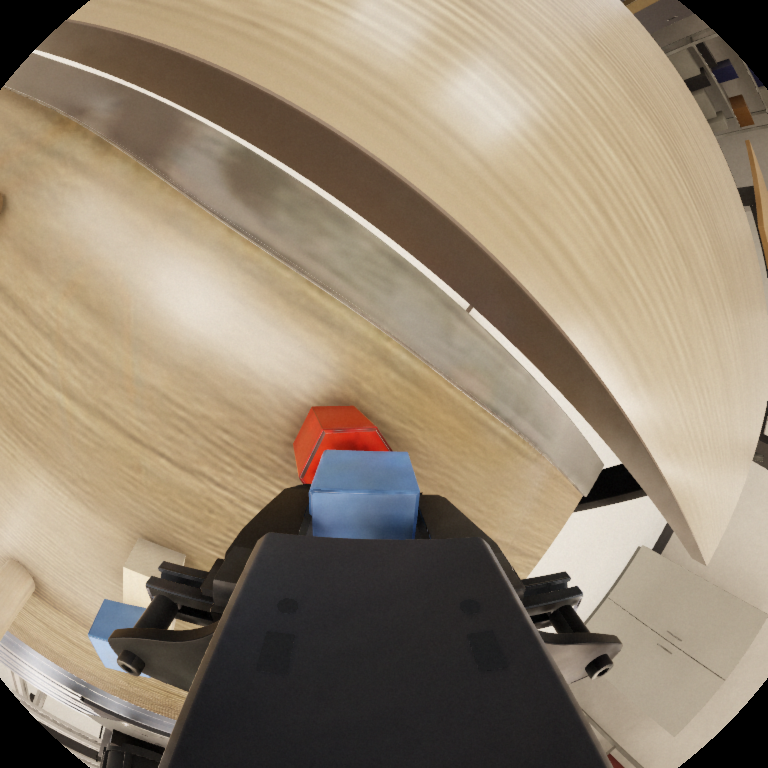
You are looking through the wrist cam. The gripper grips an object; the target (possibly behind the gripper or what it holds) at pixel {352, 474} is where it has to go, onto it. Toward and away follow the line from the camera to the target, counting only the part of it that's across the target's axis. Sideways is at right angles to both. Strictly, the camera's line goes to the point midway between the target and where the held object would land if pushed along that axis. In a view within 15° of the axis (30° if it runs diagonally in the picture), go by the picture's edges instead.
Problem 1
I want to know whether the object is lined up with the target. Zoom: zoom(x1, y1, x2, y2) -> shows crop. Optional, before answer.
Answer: zoom(260, 360, 460, 560)
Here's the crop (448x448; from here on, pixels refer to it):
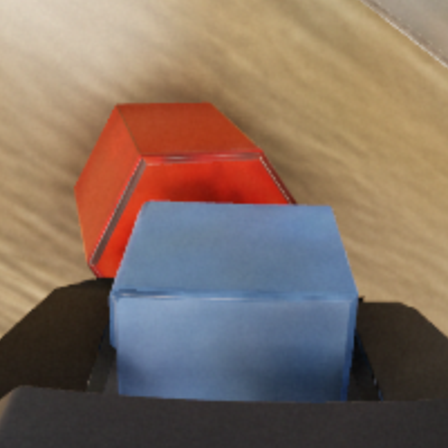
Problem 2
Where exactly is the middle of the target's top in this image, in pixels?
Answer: (206, 255)
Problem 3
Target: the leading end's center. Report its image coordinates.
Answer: (233, 292)
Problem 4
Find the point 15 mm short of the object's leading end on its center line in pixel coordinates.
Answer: (232, 342)
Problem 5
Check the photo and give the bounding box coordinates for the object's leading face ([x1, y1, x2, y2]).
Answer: [140, 197, 331, 374]
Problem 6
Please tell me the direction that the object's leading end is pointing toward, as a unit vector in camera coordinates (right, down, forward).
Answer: [-0.05, -0.15, 0.99]
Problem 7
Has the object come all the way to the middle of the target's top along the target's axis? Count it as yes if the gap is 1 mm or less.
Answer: No
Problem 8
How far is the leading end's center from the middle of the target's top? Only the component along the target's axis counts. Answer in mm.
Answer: 18.3 mm
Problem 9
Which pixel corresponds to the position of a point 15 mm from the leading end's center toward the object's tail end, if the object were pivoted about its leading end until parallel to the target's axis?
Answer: (261, 340)
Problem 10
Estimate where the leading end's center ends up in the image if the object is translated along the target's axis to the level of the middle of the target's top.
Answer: (206, 246)
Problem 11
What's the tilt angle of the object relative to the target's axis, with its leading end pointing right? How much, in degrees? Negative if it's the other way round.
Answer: 13
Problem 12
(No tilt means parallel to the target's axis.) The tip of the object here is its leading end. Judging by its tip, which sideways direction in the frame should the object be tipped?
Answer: Left
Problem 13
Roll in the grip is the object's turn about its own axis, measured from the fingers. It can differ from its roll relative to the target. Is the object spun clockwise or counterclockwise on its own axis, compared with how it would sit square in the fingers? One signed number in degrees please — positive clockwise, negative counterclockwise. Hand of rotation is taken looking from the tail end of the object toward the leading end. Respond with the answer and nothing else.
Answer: 0
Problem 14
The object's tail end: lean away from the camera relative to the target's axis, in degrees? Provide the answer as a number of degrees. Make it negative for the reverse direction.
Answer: -6
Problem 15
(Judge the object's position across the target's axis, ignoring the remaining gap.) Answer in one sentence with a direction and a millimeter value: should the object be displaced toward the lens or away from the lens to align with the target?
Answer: It should be displaced 1.5 mm away from the lens.
